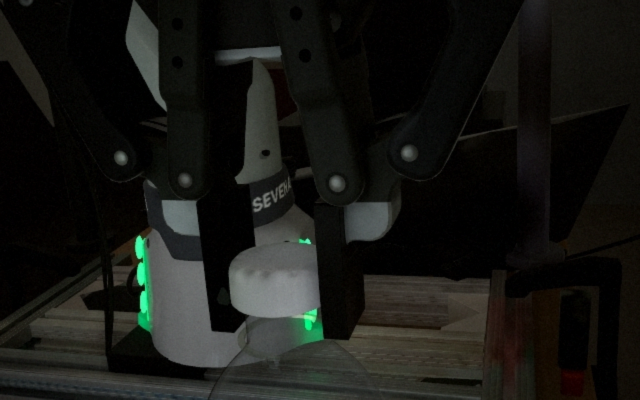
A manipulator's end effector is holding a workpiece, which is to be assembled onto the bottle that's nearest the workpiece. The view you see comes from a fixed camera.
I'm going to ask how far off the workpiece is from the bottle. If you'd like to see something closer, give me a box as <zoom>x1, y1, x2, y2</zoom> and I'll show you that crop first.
<zoom>210, 220, 350, 360</zoom>
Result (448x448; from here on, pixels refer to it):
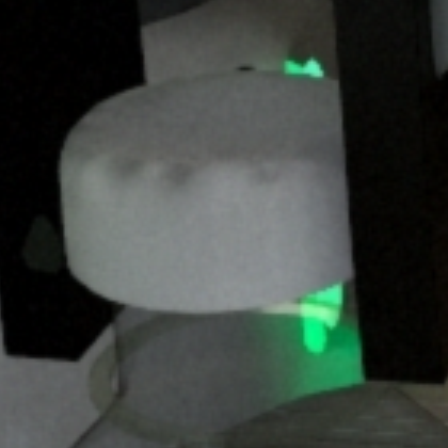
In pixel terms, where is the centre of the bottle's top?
[235, 259]
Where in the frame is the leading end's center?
[231, 243]
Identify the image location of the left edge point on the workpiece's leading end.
[67, 260]
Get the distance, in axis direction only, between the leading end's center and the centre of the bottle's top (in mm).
2.3 mm
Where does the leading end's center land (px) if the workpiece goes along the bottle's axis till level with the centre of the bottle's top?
[233, 268]
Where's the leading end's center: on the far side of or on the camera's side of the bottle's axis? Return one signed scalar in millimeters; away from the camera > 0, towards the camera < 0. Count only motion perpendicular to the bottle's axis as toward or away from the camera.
-1.9
